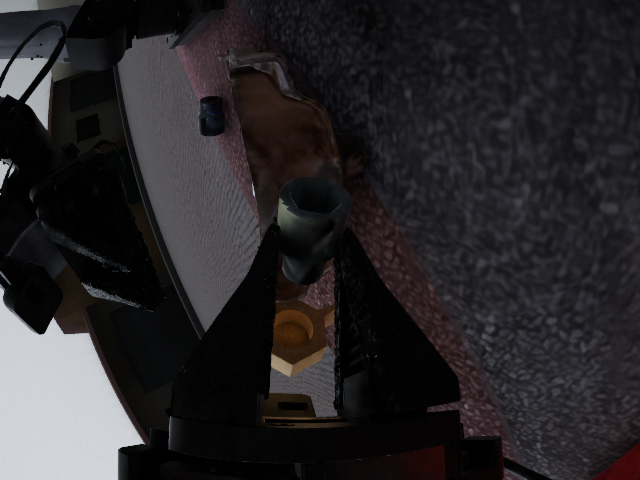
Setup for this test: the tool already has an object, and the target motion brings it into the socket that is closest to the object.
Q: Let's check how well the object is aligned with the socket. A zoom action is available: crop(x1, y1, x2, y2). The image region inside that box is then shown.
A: crop(110, 110, 430, 430)
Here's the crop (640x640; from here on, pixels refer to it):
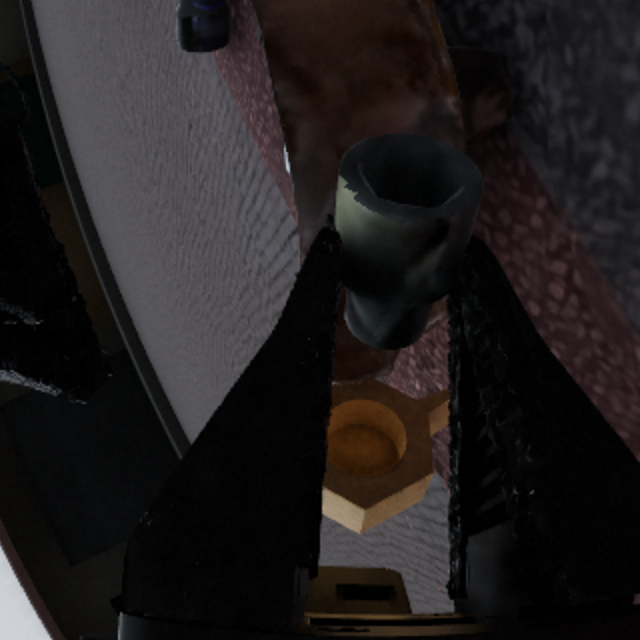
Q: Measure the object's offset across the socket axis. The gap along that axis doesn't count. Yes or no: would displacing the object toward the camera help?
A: No
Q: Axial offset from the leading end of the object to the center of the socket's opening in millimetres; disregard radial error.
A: 82.2 mm
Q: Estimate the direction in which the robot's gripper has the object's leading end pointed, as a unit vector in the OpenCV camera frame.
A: [-0.15, 0.70, 0.70]
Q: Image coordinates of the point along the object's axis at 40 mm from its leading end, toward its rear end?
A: [410, 183]
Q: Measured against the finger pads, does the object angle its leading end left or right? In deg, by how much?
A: 0°
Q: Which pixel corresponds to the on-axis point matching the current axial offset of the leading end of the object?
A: [388, 287]
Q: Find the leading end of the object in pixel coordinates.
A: [386, 318]
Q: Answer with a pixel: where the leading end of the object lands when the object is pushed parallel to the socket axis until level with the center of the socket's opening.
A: [361, 461]
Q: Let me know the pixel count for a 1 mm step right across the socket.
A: 2.8
